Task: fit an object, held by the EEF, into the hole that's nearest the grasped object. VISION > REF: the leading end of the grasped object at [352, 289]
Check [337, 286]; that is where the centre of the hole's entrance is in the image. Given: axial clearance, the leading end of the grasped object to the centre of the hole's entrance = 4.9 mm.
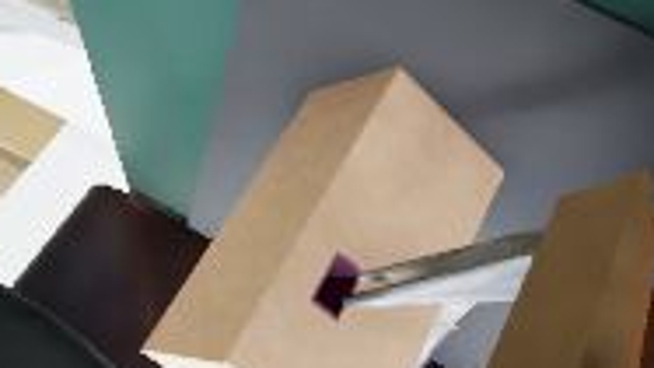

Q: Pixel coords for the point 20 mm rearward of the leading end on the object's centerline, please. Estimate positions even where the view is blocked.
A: [424, 279]
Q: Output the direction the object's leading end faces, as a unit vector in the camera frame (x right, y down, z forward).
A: [-0.70, 0.27, 0.66]
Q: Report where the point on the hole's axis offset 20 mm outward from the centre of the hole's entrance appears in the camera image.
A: [401, 287]
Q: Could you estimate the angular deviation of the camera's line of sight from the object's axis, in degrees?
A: 38.9
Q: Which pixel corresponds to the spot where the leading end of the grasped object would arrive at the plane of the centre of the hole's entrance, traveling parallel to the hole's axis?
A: [338, 289]
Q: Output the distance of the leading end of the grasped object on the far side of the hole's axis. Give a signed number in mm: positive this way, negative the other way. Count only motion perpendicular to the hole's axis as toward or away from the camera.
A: 0
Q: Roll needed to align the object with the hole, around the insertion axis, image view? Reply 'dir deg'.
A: ccw 11.0
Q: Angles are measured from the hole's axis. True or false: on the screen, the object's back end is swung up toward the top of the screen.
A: True
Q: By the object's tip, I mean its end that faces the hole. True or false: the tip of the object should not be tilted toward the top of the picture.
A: False
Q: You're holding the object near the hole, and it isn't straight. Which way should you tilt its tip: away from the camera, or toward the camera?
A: away
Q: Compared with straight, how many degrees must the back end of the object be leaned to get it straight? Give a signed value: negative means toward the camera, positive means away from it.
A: -3.5°
